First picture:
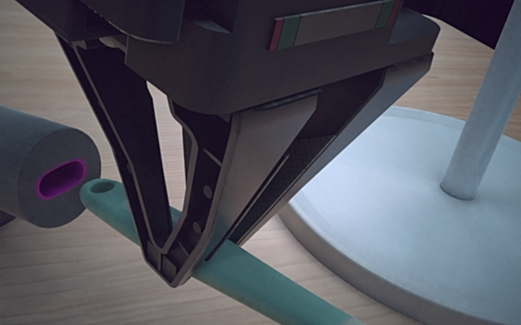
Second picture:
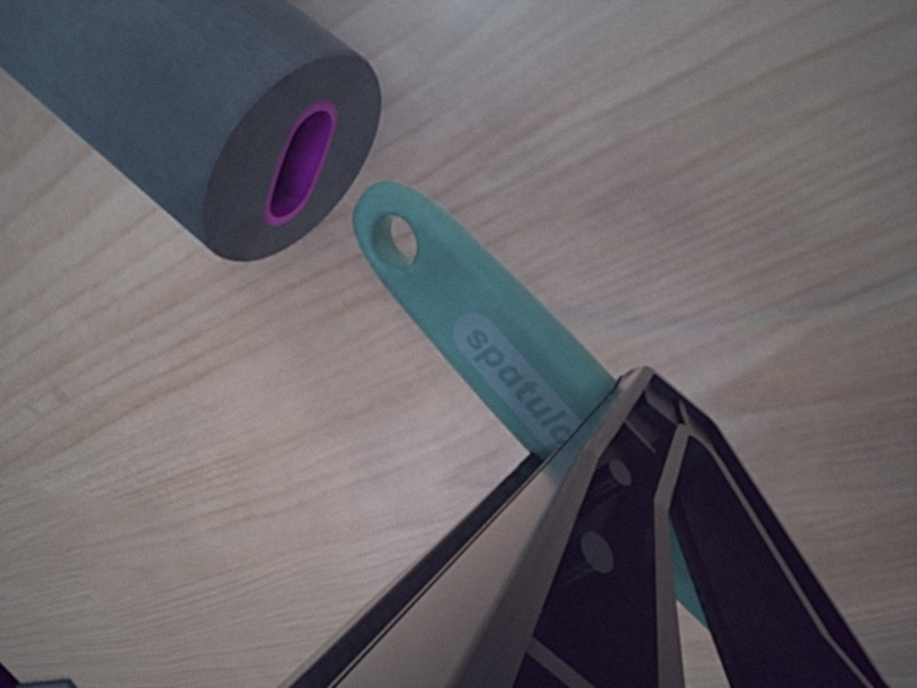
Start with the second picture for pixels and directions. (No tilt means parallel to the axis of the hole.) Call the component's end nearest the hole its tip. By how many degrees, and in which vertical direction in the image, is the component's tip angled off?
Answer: 8° up
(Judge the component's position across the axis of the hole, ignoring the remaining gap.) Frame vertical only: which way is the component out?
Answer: Toward the top
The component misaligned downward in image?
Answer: No
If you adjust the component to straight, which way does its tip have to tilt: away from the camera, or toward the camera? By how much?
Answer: Away from the camera, 5 degrees
